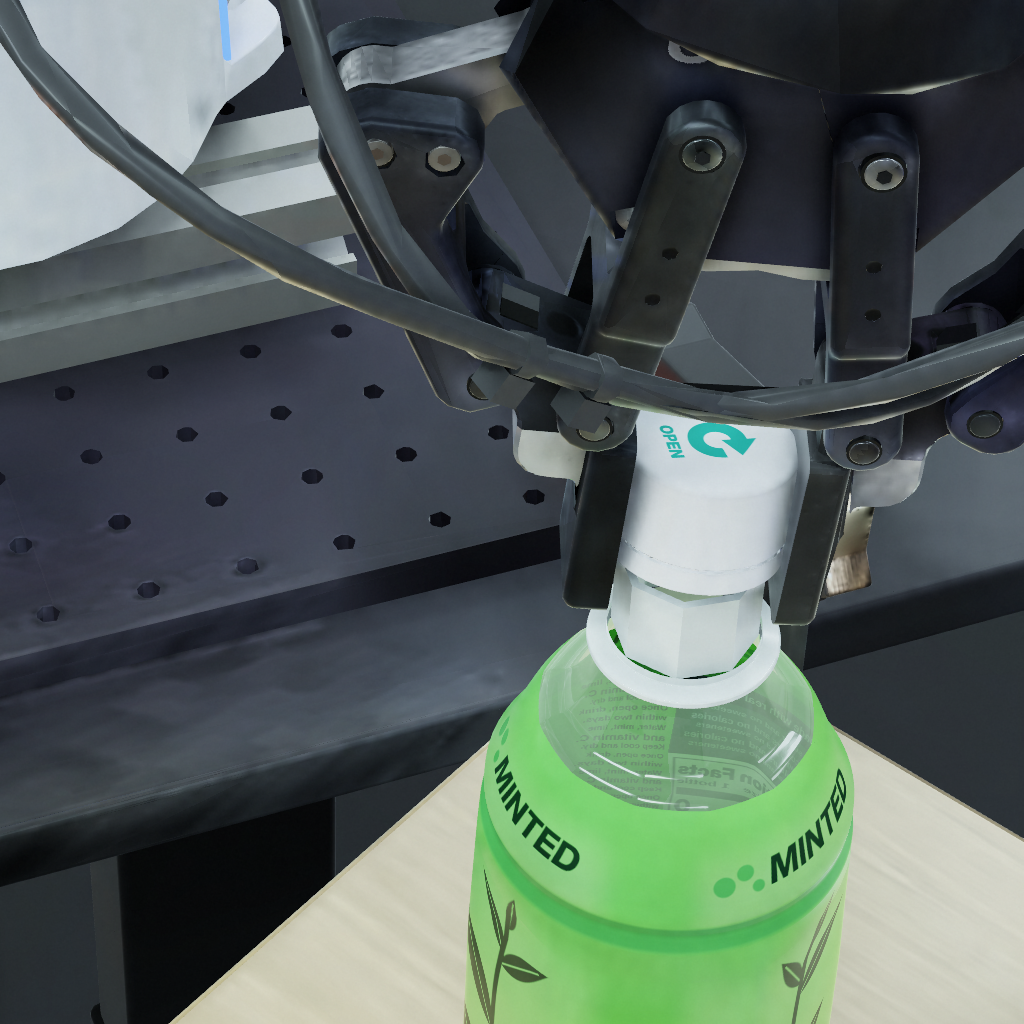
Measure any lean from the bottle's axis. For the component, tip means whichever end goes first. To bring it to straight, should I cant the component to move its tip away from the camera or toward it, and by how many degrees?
Tip away from the camera, 8°
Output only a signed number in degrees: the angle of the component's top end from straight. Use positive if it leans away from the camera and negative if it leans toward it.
8
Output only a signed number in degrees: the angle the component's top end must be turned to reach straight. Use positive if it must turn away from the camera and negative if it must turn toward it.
-8
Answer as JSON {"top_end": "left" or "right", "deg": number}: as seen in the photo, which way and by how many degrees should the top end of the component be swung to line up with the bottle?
{"top_end": "left", "deg": 3}
